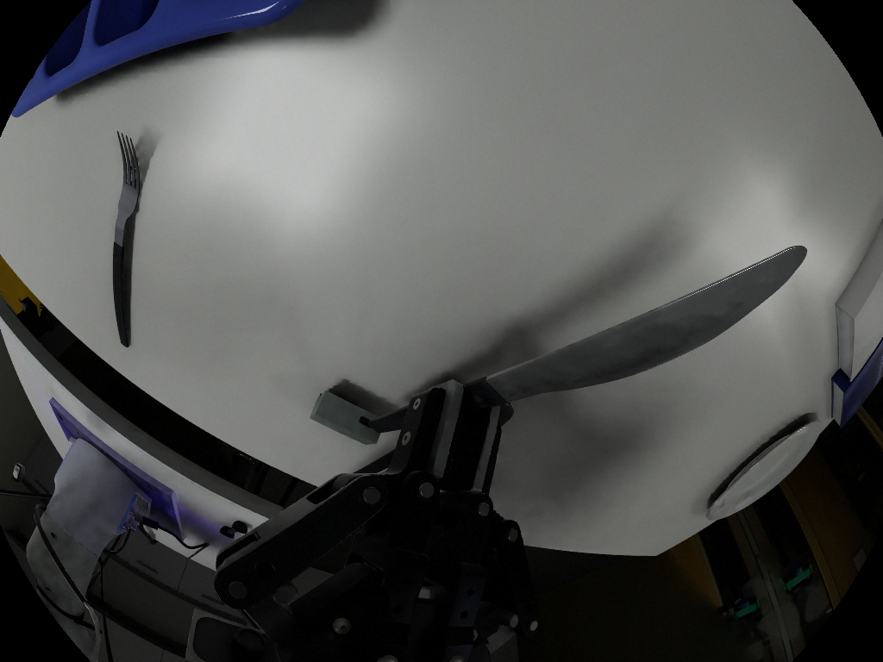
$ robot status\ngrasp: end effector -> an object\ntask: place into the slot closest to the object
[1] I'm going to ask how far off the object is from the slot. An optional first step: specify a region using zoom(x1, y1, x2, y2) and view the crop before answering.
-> zoom(310, 370, 410, 470)
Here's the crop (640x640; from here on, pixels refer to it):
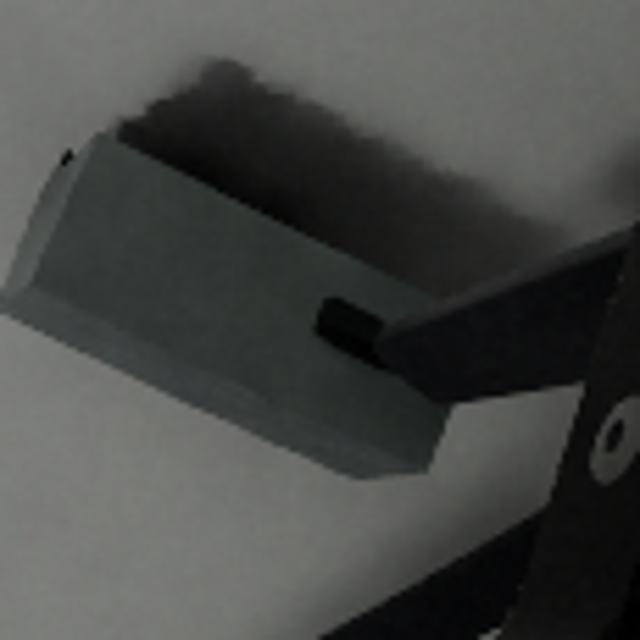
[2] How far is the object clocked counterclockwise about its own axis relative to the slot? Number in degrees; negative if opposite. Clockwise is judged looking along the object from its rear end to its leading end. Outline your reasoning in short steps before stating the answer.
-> Across its leading end, its midline runs from [372, 337] to [444, 398]
Matched to the slot, that would run from [367, 348] to [450, 388]
So it's rolled about 15° clockwise
So: -15
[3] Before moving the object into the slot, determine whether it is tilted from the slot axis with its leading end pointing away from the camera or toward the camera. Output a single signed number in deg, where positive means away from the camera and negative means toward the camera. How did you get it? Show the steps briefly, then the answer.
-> If it were straight, the object would be seen about 19° from end-on
It's seen about 24° from end-on
Its rear end leans 24 - 19 = 5° away from the camera, so its leading end points toward the camera
So: -5
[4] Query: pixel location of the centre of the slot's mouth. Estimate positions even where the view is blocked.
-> [369, 339]
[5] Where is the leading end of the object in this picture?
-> [408, 368]
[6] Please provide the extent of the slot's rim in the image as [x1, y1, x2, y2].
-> [314, 296, 424, 377]
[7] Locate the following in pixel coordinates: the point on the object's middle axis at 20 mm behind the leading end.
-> [495, 345]
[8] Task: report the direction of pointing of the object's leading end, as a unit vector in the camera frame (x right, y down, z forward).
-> [-0.57, 0.35, 0.75]
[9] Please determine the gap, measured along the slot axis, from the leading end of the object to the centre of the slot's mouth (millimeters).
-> 9.2
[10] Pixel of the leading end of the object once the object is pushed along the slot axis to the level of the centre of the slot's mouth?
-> [380, 375]
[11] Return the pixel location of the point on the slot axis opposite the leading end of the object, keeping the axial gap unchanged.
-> [397, 330]
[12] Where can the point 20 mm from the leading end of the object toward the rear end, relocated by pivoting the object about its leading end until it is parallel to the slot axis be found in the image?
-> [479, 350]
